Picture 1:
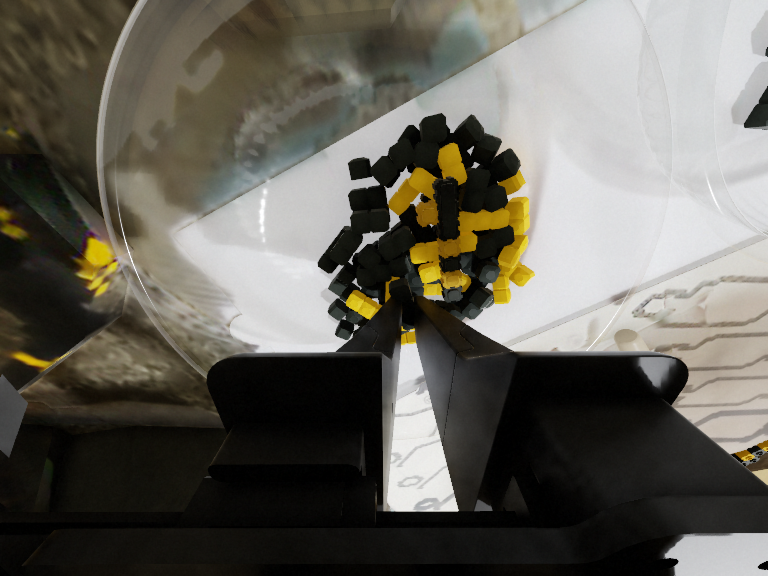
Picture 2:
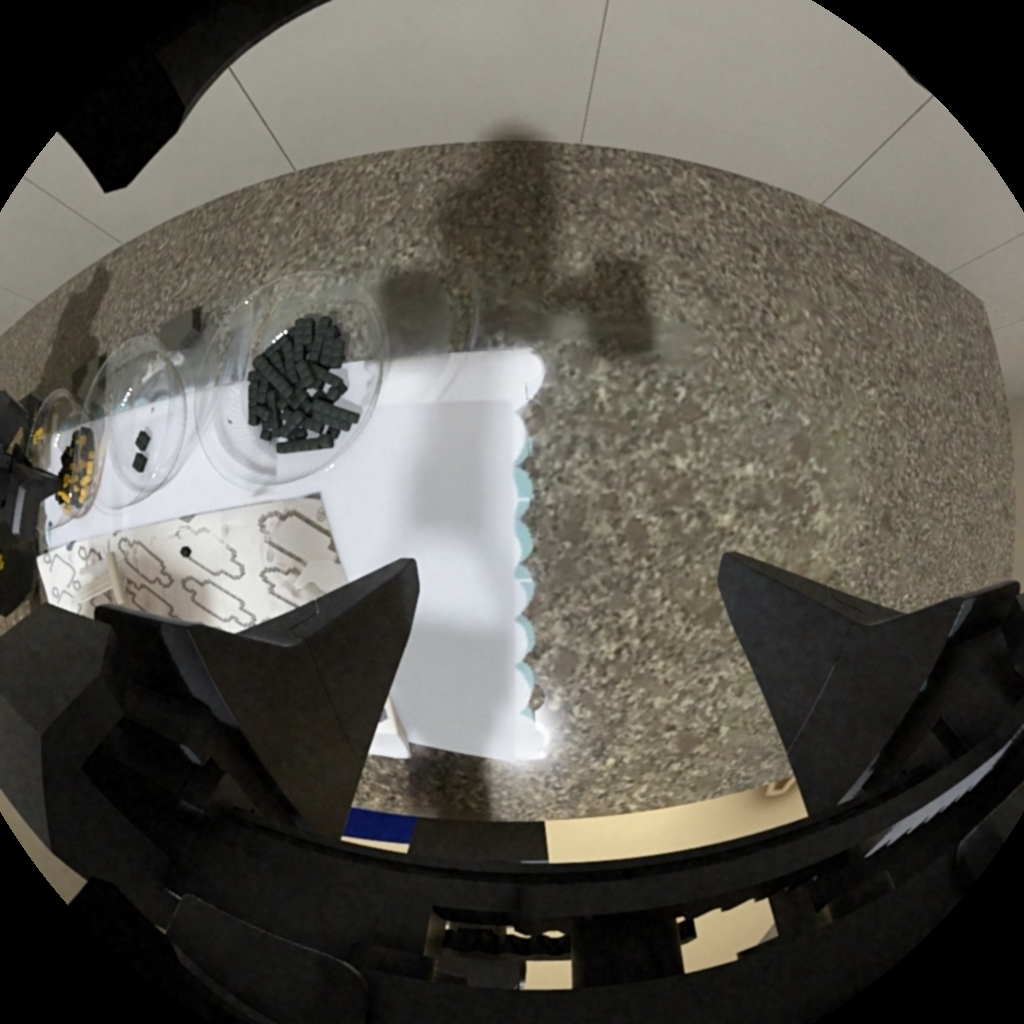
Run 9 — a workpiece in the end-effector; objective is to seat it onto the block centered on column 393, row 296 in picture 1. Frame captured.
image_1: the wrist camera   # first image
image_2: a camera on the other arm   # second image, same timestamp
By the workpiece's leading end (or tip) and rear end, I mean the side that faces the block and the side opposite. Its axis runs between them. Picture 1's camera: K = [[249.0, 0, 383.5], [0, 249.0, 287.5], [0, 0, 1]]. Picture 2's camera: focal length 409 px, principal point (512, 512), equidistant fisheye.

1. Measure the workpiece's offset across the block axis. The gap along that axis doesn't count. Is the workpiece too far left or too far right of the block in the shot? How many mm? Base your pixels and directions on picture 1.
Right, 4.9 mm
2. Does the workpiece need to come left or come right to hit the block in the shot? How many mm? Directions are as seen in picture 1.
Left, 4.9 mm
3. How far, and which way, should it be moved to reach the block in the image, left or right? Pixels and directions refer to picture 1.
4.9 mm left
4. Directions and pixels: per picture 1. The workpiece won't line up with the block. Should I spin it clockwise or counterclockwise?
Spin it 19.9° clockwise.
